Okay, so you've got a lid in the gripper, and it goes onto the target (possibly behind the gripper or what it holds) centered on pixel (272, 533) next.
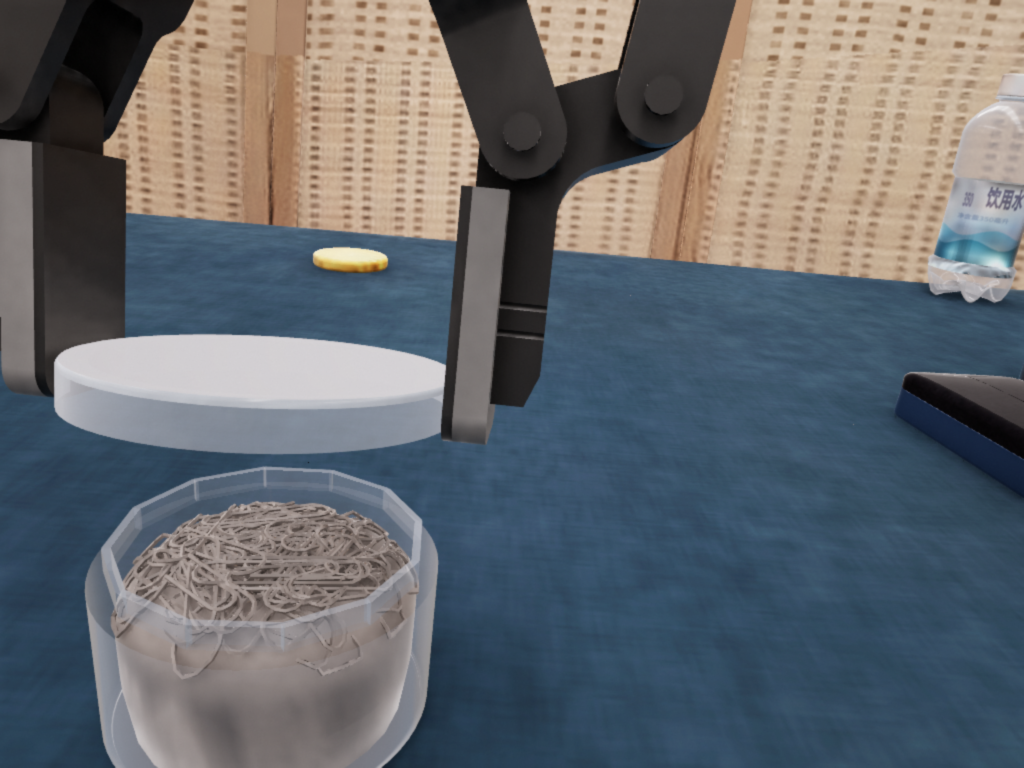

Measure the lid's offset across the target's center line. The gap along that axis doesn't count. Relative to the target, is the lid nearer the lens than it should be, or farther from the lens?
Nearer

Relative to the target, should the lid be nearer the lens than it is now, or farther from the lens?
Farther

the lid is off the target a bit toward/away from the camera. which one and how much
toward, 2.6 mm

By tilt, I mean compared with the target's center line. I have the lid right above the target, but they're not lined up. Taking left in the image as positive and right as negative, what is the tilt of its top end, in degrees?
-3°

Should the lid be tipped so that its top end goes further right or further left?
left

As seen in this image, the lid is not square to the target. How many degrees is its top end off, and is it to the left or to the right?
3 degrees, to the right

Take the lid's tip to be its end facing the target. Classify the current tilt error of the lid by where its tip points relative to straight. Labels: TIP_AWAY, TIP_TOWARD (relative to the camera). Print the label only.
TIP_TOWARD
